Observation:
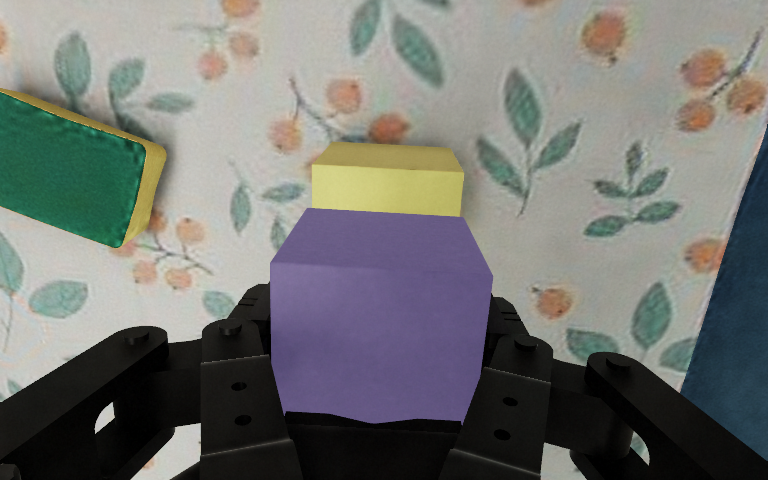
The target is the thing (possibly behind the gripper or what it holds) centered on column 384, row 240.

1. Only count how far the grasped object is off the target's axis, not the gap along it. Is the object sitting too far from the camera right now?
No
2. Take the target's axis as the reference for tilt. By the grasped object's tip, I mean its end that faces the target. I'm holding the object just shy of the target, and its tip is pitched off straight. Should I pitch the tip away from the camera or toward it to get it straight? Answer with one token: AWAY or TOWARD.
TOWARD
